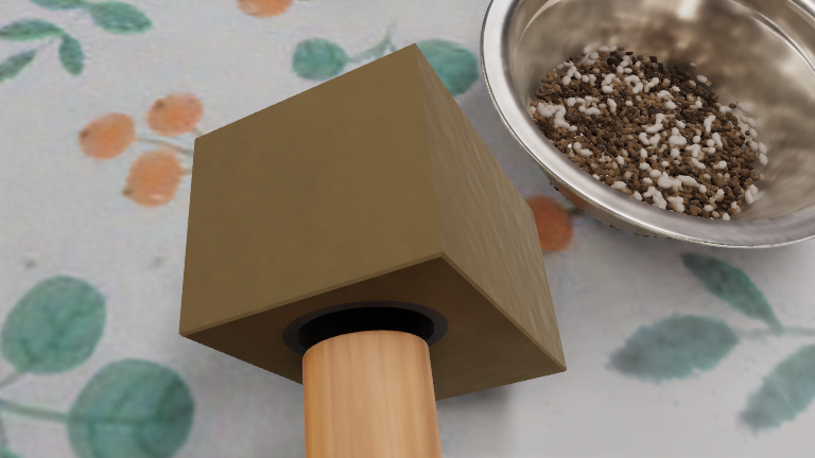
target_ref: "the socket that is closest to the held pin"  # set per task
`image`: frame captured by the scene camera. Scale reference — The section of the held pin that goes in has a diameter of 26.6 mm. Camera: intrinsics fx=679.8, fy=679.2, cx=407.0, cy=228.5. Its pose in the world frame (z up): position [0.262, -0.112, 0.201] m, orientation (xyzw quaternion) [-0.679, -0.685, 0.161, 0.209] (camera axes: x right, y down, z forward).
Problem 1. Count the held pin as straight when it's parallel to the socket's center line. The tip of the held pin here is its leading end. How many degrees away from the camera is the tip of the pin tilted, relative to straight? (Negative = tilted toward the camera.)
-2°
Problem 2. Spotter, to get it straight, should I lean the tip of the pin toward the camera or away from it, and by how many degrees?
Away from the camera, 2°
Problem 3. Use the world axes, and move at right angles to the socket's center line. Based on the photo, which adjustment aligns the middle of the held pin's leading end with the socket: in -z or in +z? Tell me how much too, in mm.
+z, 0.3 mm
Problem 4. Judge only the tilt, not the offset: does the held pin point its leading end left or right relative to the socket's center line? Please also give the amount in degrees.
left, 1°
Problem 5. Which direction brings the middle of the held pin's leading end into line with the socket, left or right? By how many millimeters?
right, 0.3 mm
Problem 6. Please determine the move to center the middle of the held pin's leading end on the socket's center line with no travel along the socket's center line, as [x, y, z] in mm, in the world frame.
[0.0, 0.3, 0.3]
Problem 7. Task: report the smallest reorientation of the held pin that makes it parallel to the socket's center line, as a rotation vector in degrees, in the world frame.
[0, -2, -1]
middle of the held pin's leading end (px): [365, 350]
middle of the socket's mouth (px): [366, 334]
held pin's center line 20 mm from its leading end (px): [373, 448]
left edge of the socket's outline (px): [296, 339]
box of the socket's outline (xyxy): [296, 306, 434, 358]
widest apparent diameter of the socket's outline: 138 px
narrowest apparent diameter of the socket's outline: 51 px
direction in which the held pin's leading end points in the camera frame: [-0.11, -0.88, 0.46]
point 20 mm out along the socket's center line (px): [372, 430]
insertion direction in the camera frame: [-0.09, -0.86, 0.50]
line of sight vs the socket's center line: 69°
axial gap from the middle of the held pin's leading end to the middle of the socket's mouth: 3.4 mm
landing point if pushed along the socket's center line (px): [364, 335]
